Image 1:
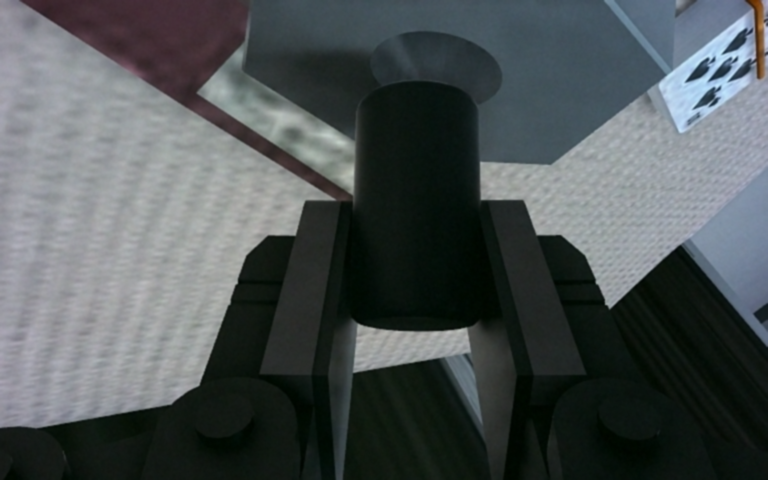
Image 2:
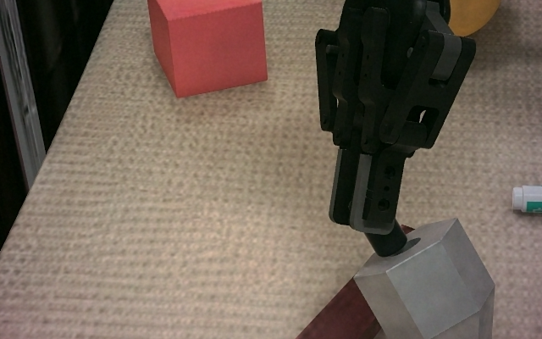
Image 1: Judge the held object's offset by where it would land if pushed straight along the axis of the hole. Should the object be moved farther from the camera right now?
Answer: No
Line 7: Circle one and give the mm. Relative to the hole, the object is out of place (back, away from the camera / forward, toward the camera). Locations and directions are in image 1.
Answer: Back, away from the camera, 5.0 mm
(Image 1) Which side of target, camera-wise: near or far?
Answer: Far.
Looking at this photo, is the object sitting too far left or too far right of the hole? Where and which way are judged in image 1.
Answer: It's sitting too far left.
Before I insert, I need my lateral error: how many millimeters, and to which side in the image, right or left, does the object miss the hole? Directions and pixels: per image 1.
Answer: 1.7 mm, left
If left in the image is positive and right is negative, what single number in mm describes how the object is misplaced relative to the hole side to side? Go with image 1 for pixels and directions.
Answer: +1.7 mm
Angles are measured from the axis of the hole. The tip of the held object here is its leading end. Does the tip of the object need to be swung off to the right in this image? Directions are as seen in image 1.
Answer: Yes.
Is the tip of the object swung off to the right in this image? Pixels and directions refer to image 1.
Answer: No.
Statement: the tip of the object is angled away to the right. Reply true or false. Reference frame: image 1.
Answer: false
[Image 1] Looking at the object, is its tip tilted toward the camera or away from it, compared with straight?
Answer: toward
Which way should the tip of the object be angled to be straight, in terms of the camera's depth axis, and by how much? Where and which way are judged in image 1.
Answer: Away from the camera, 4°
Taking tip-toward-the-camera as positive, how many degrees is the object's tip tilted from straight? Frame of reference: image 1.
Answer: 4 degrees
